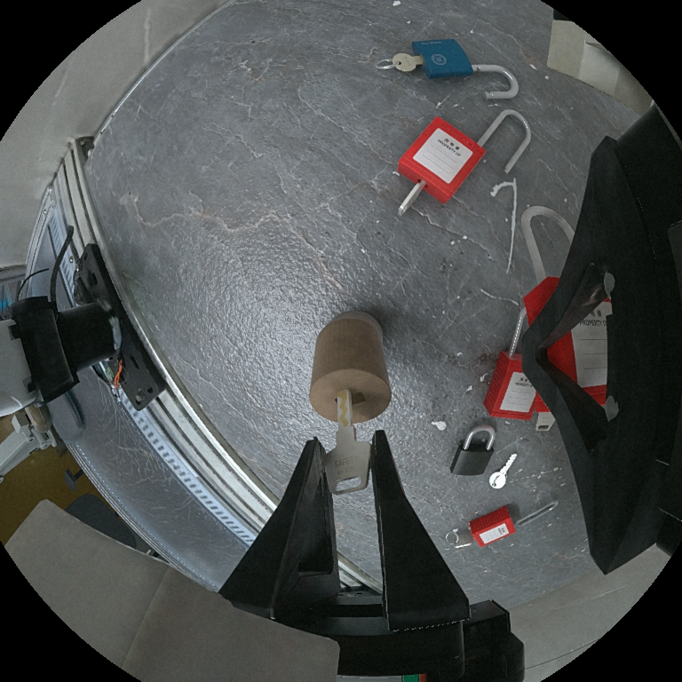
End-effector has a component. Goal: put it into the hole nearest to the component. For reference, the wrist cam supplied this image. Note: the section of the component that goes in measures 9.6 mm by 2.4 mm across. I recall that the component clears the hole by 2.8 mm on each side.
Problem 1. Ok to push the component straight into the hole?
No. Tilt the component's rear end 5° to the near side, pivoting on its leading end. Twist it 11° clockwise, as seen from its rear end. Move the component 3.6 mm right and 7.1 mm to the far side. Then push it straight in.
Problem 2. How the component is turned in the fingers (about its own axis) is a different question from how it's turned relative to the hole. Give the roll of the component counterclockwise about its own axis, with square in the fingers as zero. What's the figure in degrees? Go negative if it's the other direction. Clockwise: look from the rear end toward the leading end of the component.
17
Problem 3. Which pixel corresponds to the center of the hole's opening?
[350, 400]
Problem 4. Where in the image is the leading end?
[343, 391]
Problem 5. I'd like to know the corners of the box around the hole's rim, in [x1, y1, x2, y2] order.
[334, 391, 366, 407]
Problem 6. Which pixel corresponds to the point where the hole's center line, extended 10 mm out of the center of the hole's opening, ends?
[350, 415]
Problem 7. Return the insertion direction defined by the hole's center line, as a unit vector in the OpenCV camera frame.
[0.00, -0.60, 0.80]
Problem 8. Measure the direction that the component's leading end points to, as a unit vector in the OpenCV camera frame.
[-0.03, -0.66, 0.75]
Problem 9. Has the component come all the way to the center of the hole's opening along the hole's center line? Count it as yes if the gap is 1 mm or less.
Yes
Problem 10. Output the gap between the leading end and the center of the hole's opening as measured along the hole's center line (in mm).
0.1
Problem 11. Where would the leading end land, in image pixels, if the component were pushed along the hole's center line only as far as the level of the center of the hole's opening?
[343, 391]
